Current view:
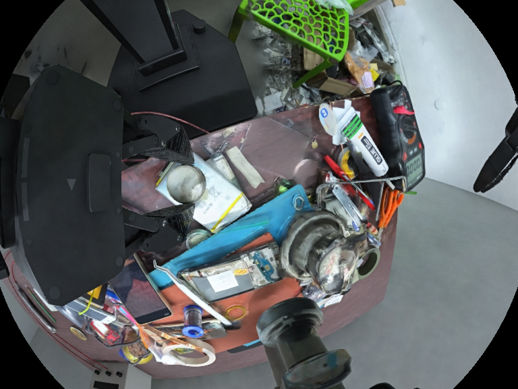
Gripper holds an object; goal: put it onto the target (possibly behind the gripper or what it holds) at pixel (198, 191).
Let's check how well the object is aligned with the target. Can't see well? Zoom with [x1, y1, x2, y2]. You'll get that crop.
[90, 90, 300, 300]
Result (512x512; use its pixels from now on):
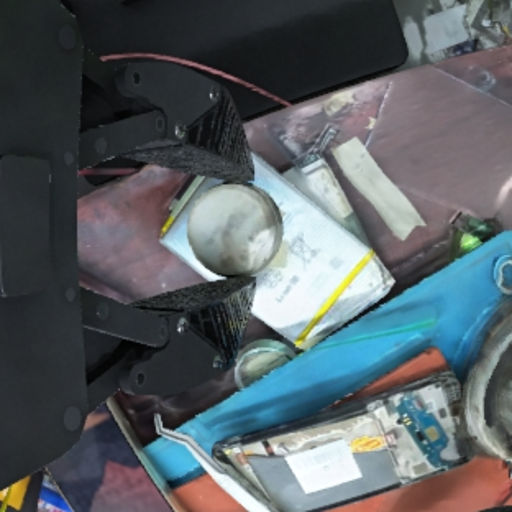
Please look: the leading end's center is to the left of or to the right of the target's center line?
left
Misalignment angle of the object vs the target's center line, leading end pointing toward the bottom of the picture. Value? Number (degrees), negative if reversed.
13
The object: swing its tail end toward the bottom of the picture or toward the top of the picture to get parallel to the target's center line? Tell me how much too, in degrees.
down, 13°
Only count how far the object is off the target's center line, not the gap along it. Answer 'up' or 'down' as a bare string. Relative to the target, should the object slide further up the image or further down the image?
down
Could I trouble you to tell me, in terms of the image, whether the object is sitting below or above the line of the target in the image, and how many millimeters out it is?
Above, 15 mm
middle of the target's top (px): (264, 246)
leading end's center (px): (237, 229)
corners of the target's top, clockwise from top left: (236, 136), (374, 252), (294, 344), (157, 241)
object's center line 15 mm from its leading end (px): (233, 229)
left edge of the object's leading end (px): (192, 232)
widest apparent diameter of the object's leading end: 94 px
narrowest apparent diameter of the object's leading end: 90 px
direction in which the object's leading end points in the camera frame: [-0.25, -0.05, 0.97]
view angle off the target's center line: 16°
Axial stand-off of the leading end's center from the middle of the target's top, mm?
Hard to tell at this size: about 5 to 30 mm. A closer look would help.
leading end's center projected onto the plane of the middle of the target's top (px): (243, 218)
